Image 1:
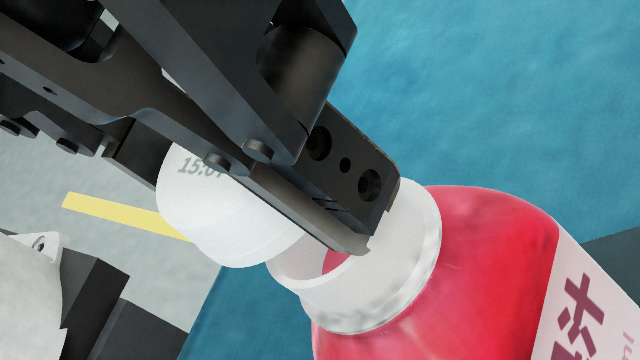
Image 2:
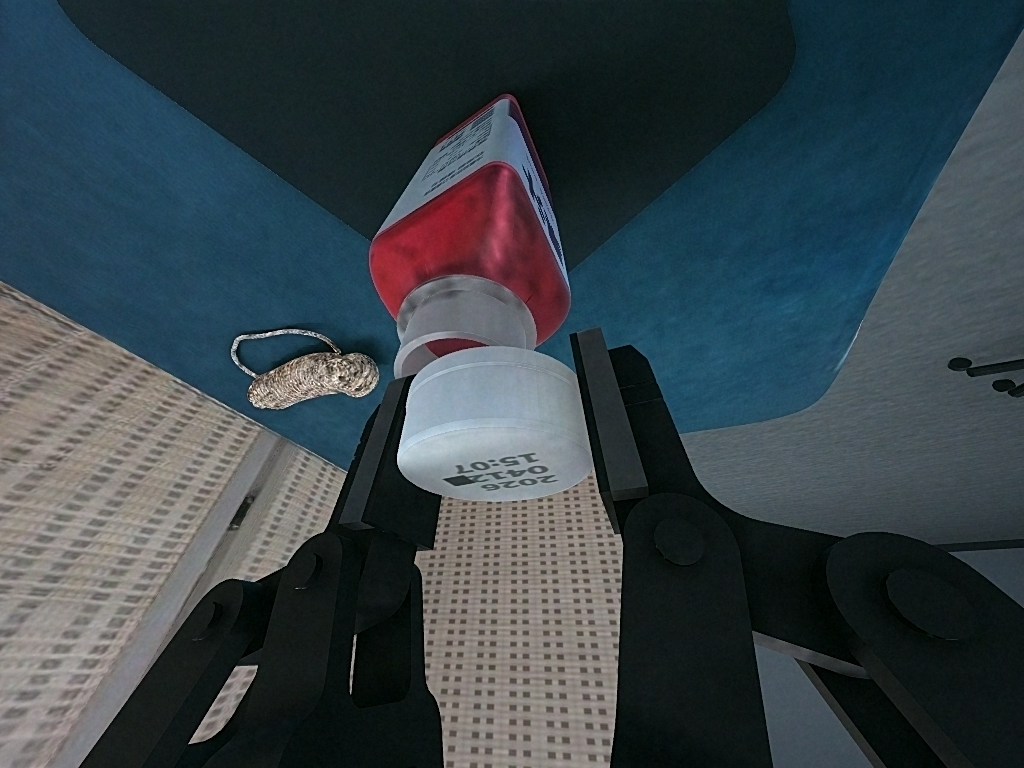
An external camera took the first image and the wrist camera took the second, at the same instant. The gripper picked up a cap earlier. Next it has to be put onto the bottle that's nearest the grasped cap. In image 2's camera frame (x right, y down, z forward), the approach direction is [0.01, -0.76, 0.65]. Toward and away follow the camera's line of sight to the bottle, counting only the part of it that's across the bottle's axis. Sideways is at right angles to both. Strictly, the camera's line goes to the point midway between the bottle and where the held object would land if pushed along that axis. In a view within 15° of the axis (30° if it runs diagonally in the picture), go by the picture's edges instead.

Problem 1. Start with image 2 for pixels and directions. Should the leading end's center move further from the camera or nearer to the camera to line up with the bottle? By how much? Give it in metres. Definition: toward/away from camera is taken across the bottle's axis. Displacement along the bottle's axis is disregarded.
0.0034 m further
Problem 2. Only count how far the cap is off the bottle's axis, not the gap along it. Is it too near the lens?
Yes
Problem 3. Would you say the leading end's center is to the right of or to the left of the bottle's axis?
right
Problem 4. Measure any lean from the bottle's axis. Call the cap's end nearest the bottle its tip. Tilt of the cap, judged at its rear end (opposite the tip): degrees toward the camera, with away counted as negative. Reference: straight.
-3°
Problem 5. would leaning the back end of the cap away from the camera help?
no
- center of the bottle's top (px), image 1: [320, 217]
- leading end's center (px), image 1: [270, 189]
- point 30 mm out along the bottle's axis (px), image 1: [229, 148]
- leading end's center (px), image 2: [497, 404]
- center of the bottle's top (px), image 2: [461, 382]
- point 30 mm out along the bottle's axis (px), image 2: [443, 499]
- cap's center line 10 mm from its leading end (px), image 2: [497, 443]
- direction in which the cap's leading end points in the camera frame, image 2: [-0.02, -0.80, 0.60]
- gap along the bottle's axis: 0.0083 m
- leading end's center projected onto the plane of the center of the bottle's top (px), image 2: [499, 378]
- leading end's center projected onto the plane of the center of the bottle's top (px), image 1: [294, 207]
